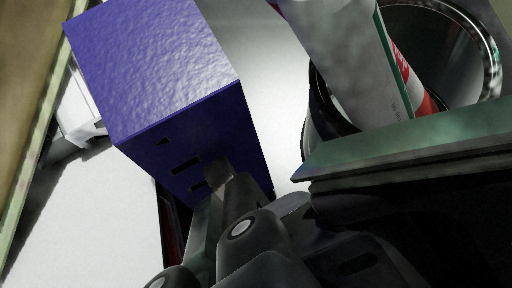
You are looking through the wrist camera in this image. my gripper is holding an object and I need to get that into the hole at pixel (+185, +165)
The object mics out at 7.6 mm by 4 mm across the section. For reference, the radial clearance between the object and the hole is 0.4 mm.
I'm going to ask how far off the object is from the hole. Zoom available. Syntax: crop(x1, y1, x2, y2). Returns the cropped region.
crop(160, 80, 280, 200)
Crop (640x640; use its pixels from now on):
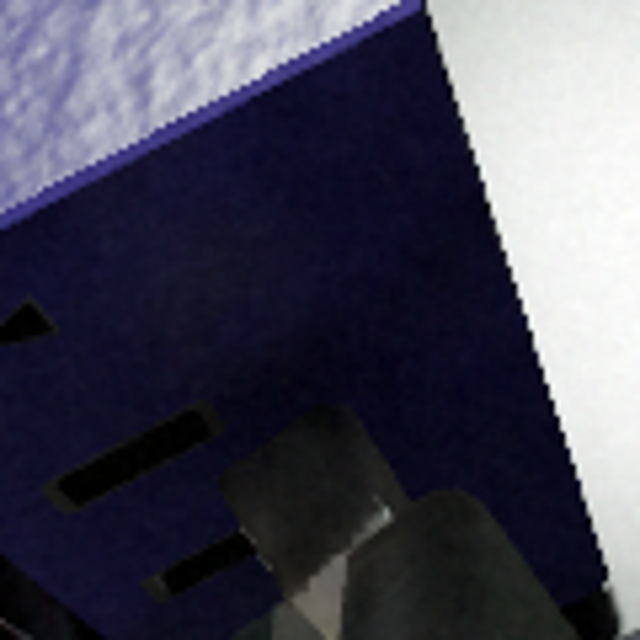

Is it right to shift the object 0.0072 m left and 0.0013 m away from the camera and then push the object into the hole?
Not yet. Swing the object's back end 5 degrees left and 8 degrees towards the camera, pivoting on its leading end. Turn it 20 degrees clockwise, as seen from its back end. Then make that move, and slide it straight in.

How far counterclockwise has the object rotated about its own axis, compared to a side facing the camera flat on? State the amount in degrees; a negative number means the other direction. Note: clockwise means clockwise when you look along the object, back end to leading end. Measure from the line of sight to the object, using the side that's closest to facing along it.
21
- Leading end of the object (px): (279, 439)
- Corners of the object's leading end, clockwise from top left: (209, 480), (319, 398), (349, 398), (242, 477)
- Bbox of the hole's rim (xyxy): [52, 407, 214, 507]
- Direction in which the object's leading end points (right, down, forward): [-0.53, -0.82, 0.20]

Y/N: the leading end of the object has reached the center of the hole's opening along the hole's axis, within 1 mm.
No
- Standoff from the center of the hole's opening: 0.0032 m
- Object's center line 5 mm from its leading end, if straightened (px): (321, 519)
